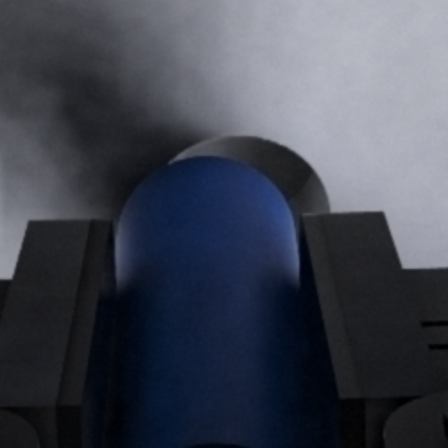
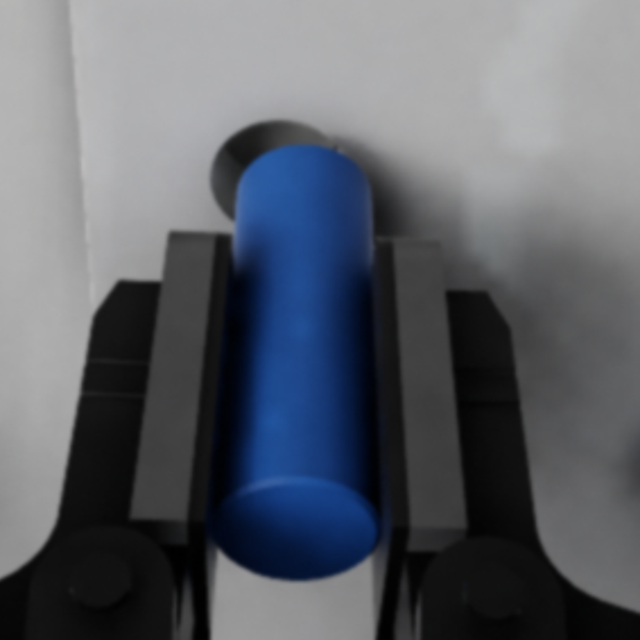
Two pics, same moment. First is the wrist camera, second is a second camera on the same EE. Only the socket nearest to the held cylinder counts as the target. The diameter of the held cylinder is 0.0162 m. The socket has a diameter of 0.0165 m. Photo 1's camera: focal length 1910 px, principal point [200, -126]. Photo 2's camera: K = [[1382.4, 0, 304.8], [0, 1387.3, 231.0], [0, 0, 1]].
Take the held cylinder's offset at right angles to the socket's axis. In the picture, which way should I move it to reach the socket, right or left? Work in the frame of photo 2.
left
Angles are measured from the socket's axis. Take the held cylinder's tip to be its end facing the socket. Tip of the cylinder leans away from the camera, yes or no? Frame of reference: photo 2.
No
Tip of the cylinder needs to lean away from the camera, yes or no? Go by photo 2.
Yes
